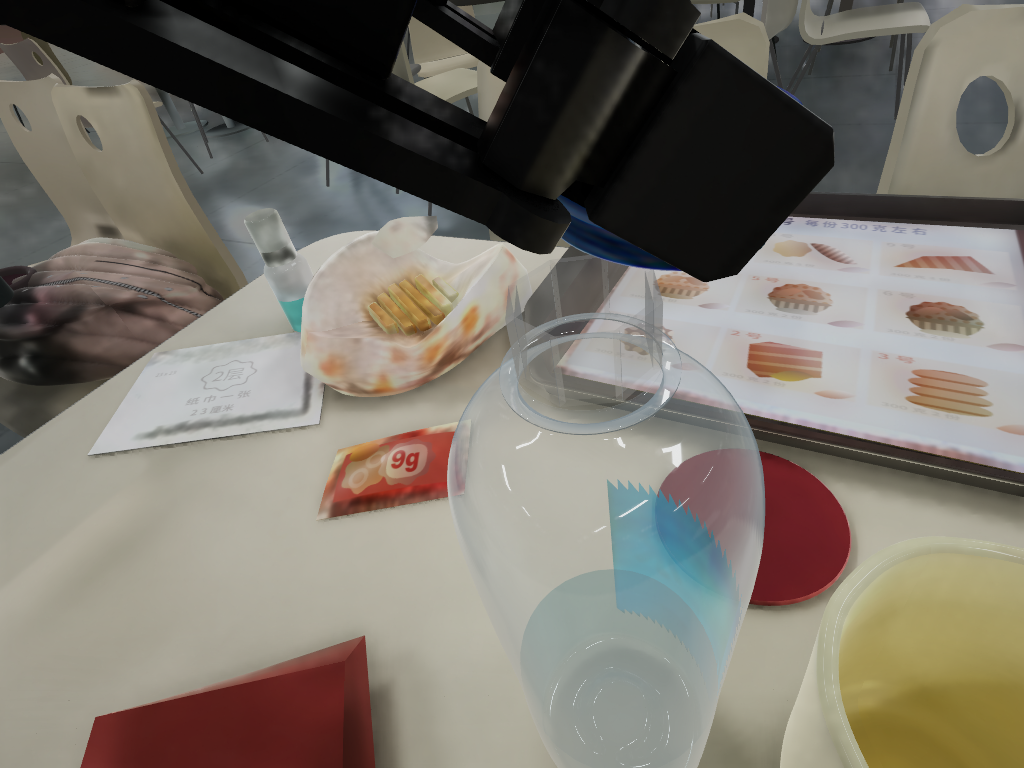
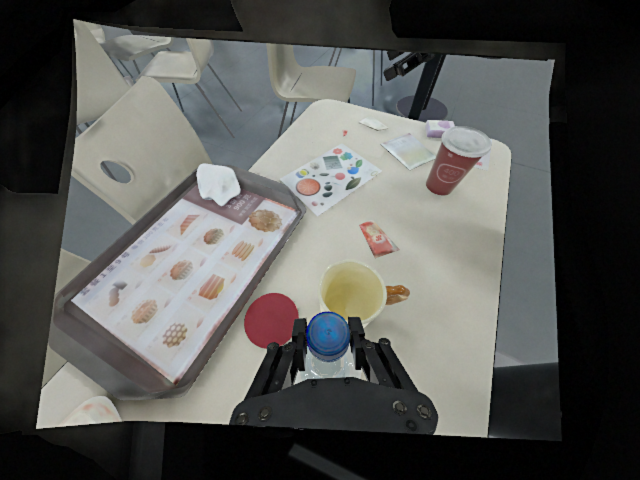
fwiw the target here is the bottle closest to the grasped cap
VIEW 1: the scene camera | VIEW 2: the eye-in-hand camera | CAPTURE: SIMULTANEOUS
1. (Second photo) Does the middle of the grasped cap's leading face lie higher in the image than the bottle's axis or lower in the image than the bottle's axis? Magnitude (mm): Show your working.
Leading end at (328, 339), bottle at (327, 358)
Gap along the axis ≈ 10.9 mm
Pushed straight on, it lands at (327, 341)
Its miss has a component of 16.2 px toward the top of the picture
Scale that way ≈ 1.42 px/mm
Offset = 16.2 / 1.42 = 11.4 mm
Answer: 11.4 mm higher

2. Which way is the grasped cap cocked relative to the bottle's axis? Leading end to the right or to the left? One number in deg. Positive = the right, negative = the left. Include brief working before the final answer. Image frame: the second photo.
Leading end at (328, 339)
10 mm back along its center line: (328, 334)
If it were straight, that would be at (328, 337)
The difference has a component of 0.3 px to the left
At about 1.4 px/mm, that's 0.3 / 1.4 = 0.2 mm
Its tail end leans asin(0.2 / 10) = 1° that way, so its leading end points to the right
Answer: 1

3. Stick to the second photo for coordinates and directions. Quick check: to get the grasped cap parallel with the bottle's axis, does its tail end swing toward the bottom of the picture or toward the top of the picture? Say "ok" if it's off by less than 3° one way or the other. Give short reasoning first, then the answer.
Leading end at (328, 339)
10 mm back along its center line: (328, 334)
If it were straight, that would be at (328, 337)
The difference has a component of 2.6 px toward the top of the picture
At about 1.49 px/mm, that's 2.6 / 1.49 = 1.7 mm
Its tail end leans asin(1.7 / 10) = 10° that way, so its leading end points toward the bottom of the picture
Answer: down
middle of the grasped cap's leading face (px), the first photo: (653, 220)
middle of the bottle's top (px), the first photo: (580, 293)
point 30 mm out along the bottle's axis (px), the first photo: (562, 91)
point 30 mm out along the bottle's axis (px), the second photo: (329, 353)
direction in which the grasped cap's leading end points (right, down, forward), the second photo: [0.02, 0.67, 0.75]
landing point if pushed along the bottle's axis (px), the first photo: (652, 284)
